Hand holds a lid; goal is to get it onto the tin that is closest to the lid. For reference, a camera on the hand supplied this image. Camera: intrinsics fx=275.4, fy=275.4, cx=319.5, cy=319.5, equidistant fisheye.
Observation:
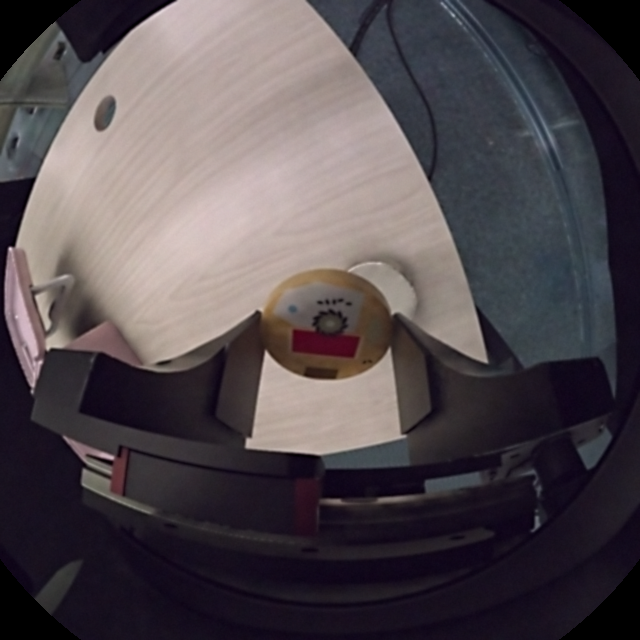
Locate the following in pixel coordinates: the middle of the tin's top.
(374, 304)

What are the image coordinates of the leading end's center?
(326, 326)

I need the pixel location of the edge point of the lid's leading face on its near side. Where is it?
(338, 269)

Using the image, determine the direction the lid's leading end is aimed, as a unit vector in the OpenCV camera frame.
[0.04, -0.62, 0.78]

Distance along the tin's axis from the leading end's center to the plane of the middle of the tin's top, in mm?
69.9 mm

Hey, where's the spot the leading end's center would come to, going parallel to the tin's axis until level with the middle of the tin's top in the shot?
(343, 287)

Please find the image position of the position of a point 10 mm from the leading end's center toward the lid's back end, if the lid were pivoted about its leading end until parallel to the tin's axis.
(323, 335)

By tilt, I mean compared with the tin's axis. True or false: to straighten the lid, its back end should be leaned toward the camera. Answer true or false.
true

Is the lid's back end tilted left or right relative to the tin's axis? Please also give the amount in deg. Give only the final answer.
11.0° right

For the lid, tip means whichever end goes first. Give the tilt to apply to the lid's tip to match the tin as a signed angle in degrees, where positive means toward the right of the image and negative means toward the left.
+11.0°

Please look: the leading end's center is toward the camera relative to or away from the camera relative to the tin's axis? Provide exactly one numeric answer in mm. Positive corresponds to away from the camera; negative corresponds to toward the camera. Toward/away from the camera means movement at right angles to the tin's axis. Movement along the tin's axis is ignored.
-7.9

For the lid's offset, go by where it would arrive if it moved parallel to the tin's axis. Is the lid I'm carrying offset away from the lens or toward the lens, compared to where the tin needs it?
It's offset toward the lens.
